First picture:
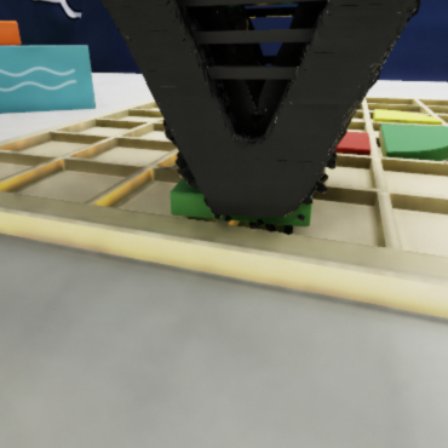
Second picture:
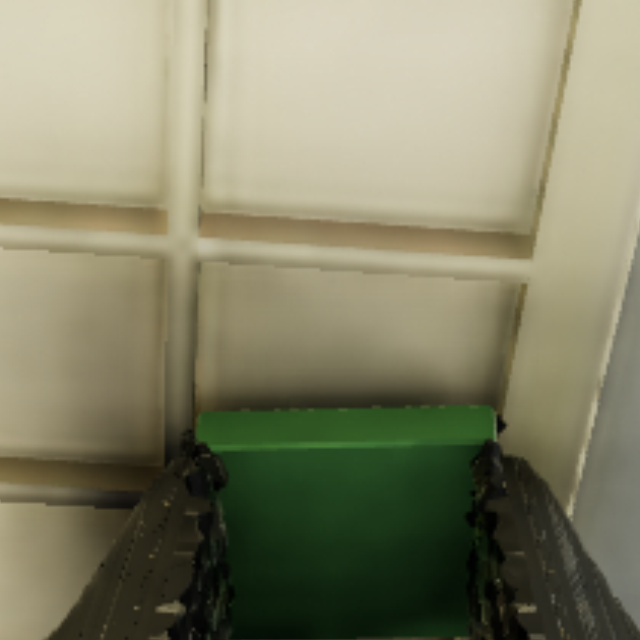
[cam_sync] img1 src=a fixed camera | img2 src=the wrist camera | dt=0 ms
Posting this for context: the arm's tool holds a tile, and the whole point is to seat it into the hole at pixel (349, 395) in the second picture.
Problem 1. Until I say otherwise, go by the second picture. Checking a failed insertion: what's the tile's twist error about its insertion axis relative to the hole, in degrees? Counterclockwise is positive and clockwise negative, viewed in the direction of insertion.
6°

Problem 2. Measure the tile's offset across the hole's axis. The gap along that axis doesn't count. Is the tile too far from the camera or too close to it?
Too far from the camera, by 12.9 mm.

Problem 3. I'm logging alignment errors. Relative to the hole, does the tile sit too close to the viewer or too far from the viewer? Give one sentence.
It sits too far from the viewer.

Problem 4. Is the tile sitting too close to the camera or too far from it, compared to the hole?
Too far
